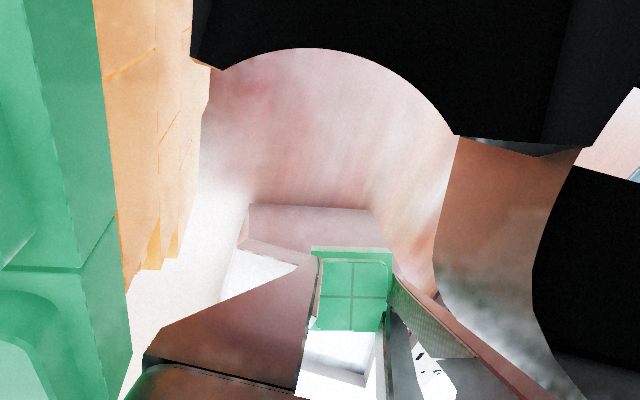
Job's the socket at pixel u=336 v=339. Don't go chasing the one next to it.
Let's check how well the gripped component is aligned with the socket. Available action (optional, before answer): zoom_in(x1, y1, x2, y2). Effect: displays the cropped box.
zoom_in(100, 20, 480, 400)
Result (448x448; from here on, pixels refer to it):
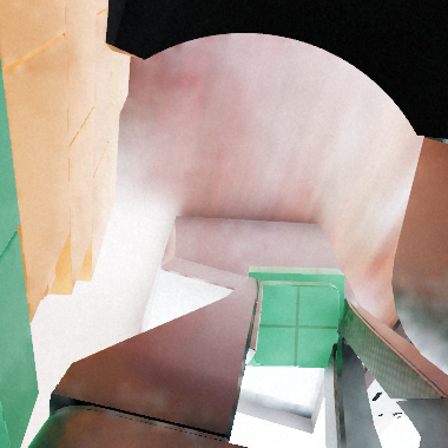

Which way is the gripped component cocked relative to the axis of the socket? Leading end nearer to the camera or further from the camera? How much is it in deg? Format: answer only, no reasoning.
1 degree further

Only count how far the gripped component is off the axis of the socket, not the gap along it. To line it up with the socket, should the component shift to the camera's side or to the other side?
the other side

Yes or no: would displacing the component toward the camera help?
No

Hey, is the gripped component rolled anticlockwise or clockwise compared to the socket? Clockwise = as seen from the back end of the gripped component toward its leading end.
Anticlockwise

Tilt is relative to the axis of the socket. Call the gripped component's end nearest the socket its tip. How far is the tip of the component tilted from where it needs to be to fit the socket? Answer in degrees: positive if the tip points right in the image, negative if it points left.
-4°

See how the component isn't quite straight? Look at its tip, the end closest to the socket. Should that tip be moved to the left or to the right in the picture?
Right

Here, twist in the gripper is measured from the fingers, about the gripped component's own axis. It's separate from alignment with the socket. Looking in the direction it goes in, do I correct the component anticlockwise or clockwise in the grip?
clockwise

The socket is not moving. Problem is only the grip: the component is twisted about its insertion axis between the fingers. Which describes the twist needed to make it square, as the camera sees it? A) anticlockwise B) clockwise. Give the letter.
B

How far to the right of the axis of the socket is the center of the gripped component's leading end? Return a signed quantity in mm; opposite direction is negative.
5.6

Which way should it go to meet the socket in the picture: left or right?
Left
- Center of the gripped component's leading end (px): [292, 311]
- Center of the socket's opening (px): [278, 377]
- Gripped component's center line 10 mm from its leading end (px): [295, 321]
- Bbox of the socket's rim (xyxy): [220, 318, 339, 434]
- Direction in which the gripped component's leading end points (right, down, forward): [-0.01, -0.06, 1.00]
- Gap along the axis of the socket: 3.5 mm
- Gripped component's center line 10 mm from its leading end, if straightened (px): [293, 322]
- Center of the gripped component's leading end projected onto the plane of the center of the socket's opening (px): [291, 307]
